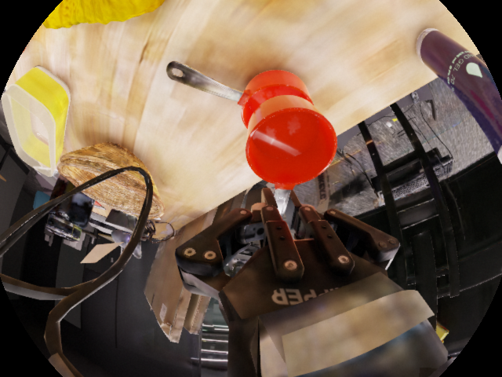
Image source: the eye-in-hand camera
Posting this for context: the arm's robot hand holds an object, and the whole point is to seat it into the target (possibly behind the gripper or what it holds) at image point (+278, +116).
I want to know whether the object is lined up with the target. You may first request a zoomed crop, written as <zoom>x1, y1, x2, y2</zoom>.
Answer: <zoom>160, 0, 350, 190</zoom>
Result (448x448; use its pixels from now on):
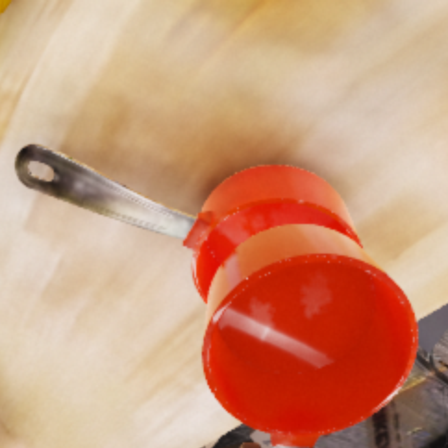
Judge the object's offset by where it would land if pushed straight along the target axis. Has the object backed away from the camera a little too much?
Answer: No
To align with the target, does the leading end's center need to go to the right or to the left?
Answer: left
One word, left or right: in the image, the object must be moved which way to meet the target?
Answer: left
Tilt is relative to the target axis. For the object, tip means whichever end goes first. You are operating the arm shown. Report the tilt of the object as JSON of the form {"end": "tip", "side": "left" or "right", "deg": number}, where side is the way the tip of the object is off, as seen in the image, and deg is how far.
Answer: {"end": "tip", "side": "left", "deg": 6}
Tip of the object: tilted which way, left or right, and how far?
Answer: 6° to the left
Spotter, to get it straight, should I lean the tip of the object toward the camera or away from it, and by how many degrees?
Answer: Toward the camera, 15°
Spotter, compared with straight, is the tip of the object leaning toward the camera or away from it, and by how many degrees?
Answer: Away from the camera, 15°
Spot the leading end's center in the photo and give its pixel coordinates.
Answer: [296, 305]
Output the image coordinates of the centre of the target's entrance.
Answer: [279, 273]
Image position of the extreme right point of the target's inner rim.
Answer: [361, 268]
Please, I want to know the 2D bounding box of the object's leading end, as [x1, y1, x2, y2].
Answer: [208, 222, 379, 375]
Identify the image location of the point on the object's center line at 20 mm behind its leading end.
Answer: [307, 336]
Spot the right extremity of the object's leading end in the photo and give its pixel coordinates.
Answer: [379, 296]
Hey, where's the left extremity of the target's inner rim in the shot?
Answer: [197, 282]
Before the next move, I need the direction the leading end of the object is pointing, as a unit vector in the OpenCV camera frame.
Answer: [-0.02, -0.71, 0.70]
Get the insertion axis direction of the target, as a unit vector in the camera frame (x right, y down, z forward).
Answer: [0.04, -0.88, 0.47]
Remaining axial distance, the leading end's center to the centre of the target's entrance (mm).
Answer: 35 mm
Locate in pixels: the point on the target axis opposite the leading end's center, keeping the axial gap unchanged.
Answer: [284, 333]
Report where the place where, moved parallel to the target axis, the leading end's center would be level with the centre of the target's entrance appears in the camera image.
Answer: [288, 246]
